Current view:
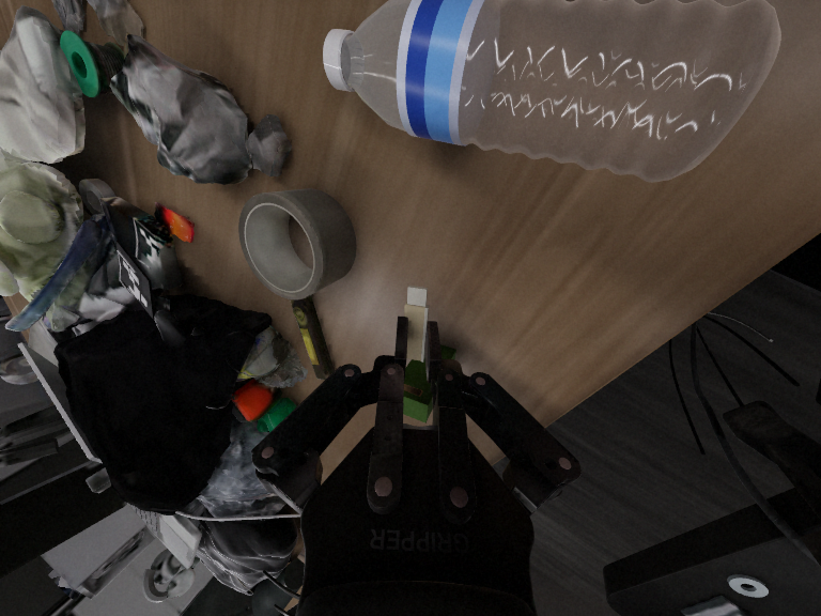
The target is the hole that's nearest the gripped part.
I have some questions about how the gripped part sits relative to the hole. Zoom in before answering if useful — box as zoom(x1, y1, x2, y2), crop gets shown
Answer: zoom(340, 290, 470, 420)
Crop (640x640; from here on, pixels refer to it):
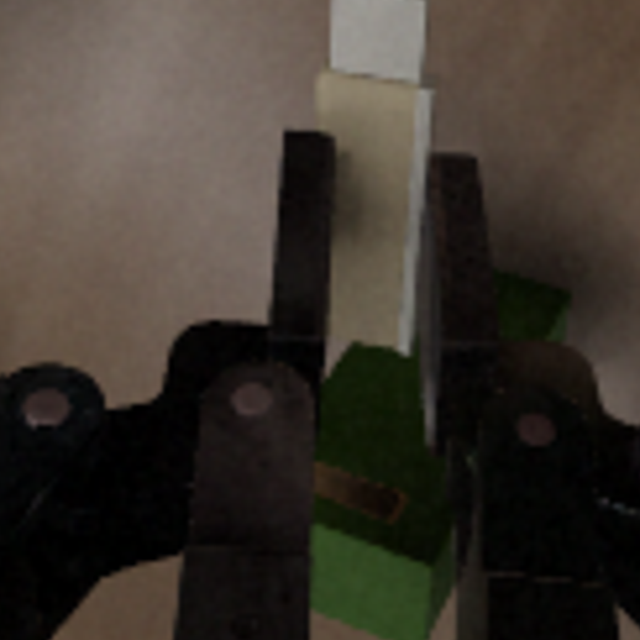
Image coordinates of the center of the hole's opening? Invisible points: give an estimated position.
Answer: [346, 489]
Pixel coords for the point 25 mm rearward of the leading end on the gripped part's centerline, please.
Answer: [369, 192]
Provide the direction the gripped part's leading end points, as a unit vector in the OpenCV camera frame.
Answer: [-0.04, 0.87, 0.49]
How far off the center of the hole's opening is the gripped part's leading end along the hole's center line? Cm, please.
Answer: 2.86 cm
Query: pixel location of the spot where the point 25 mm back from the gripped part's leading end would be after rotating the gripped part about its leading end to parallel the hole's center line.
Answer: [374, 190]
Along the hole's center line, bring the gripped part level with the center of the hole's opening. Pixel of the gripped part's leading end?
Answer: [348, 483]
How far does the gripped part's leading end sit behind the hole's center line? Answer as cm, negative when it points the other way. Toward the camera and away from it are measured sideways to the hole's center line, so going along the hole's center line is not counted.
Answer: +0.13
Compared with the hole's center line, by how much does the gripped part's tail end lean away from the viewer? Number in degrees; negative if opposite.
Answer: -1.3
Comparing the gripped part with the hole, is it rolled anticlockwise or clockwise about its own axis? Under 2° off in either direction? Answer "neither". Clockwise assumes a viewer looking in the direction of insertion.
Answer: anticlockwise
